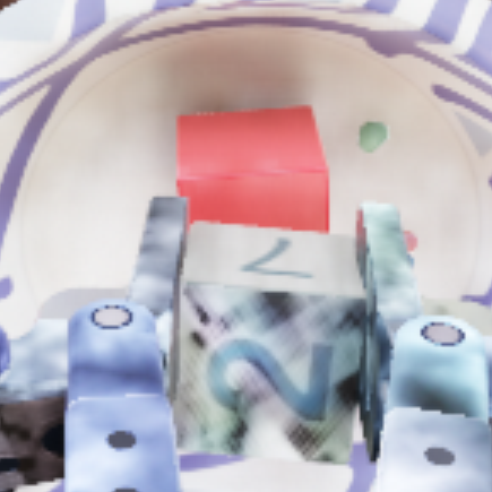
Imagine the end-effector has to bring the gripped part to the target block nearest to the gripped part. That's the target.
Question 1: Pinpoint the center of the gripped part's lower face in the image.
(267, 304)

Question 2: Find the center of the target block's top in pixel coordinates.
(260, 308)

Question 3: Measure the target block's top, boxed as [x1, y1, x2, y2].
[174, 166, 333, 430]

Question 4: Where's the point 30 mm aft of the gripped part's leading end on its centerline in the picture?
(266, 378)

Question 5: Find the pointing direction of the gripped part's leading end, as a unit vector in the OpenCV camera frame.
[0.03, -0.39, 0.92]

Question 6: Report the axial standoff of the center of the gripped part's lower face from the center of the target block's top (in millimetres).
12.0 mm

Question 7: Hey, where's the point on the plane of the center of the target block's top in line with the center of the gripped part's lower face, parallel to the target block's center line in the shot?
(262, 270)

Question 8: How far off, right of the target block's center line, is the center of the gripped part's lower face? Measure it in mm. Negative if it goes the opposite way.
1.5

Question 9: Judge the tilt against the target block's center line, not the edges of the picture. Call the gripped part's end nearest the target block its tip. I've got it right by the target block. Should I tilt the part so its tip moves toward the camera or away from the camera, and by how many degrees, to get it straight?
Tip toward the camera, 11°

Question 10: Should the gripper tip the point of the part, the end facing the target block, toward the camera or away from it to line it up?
Toward the camera

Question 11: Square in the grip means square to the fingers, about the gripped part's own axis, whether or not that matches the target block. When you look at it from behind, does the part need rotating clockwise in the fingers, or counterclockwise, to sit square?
counterclockwise

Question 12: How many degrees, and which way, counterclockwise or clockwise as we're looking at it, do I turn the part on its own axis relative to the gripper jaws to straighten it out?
3 degrees counterclockwise

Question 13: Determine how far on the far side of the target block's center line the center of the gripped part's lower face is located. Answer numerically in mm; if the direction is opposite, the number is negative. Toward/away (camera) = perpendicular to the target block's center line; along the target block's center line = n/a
-8.6

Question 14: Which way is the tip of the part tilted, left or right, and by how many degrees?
Right, 3 degrees

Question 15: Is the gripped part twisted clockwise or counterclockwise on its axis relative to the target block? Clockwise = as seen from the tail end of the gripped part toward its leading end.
clockwise

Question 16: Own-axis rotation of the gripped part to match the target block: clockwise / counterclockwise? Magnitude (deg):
counterclockwise, 8°
